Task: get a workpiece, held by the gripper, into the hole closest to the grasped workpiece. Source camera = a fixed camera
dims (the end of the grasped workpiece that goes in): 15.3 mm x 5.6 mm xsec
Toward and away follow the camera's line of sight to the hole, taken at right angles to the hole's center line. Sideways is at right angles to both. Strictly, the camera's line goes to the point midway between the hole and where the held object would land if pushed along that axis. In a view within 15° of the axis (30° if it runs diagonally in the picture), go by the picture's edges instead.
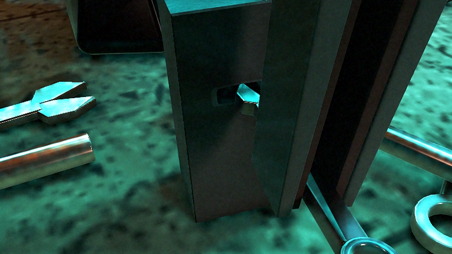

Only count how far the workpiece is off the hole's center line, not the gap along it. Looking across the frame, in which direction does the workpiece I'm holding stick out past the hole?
To the right.
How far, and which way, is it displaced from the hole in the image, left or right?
4 mm right
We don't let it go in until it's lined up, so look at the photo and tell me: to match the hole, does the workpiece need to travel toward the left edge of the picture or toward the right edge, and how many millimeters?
Toward the left edge, 4 mm
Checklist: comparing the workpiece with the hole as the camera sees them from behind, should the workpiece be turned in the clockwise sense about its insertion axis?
No
